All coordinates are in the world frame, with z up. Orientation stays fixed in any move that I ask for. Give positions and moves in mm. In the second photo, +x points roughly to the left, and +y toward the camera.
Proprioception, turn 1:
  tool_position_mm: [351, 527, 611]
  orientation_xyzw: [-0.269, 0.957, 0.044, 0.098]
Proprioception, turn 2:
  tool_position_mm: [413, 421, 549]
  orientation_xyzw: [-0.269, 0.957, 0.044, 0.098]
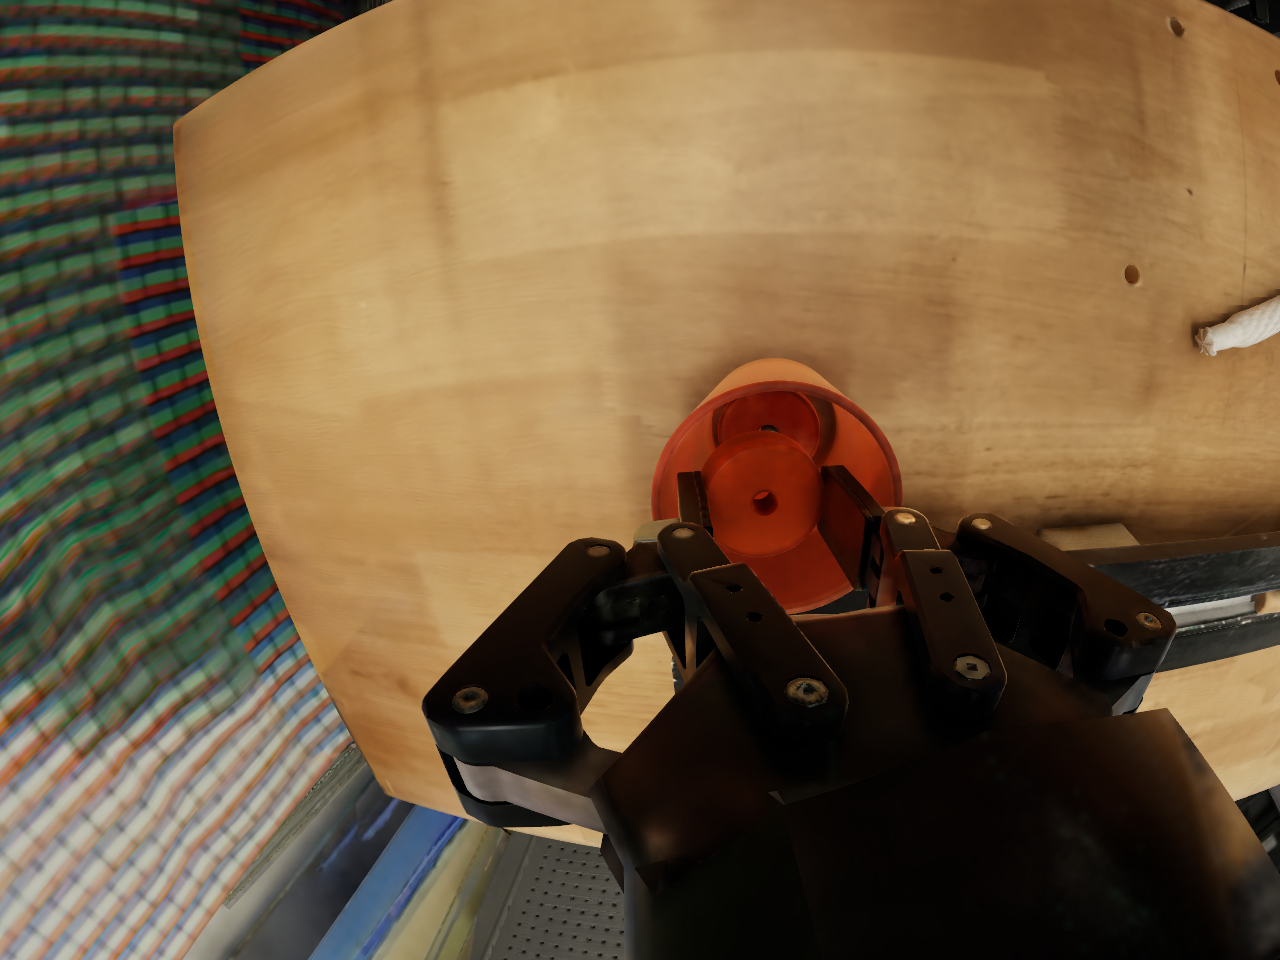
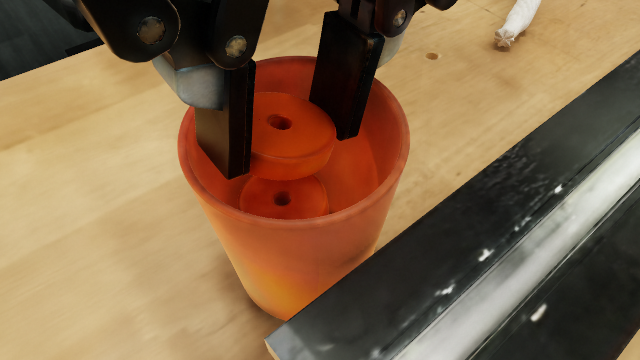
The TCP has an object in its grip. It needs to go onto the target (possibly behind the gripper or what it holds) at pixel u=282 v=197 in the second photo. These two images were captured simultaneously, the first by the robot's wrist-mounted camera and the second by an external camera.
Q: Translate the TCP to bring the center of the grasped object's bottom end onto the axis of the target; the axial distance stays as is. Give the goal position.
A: [413, 416, 549]

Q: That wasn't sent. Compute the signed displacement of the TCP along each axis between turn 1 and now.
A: [62, -106, -62]

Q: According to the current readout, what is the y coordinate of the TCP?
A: 421 mm

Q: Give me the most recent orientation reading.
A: [-0.269, 0.957, 0.044, 0.098]
